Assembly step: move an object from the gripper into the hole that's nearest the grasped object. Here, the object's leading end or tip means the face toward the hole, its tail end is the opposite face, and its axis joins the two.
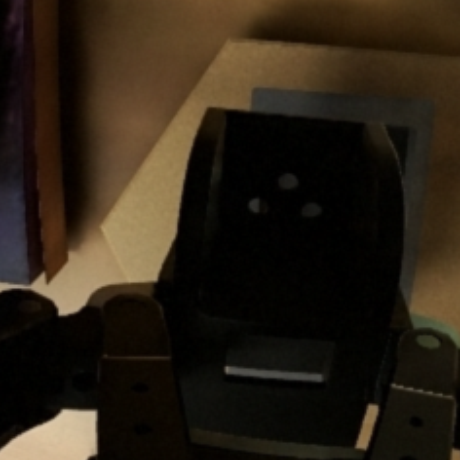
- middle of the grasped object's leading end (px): [278, 254]
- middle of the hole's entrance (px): [329, 251]
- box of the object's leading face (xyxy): [191, 104, 383, 370]
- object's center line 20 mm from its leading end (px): [277, 295]
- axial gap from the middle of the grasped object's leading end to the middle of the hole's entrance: 29.1 mm
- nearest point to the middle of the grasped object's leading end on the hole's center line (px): [338, 280]

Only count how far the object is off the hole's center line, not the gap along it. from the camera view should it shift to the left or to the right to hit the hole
to the right

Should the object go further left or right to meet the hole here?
right

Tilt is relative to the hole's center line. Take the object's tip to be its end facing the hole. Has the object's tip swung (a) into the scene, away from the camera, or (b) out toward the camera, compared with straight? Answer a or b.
b

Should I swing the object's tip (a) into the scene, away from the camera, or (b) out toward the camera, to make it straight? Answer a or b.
a

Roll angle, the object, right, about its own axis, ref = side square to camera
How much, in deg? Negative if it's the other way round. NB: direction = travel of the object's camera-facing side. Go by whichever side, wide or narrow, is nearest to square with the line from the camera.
+4.1

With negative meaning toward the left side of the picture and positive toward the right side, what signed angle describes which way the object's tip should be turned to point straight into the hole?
-2.9°

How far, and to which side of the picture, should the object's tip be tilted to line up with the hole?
2.9° to the left

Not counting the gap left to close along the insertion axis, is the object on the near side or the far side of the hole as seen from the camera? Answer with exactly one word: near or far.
near

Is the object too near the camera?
Yes
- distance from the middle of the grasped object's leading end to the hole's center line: 18.3 mm
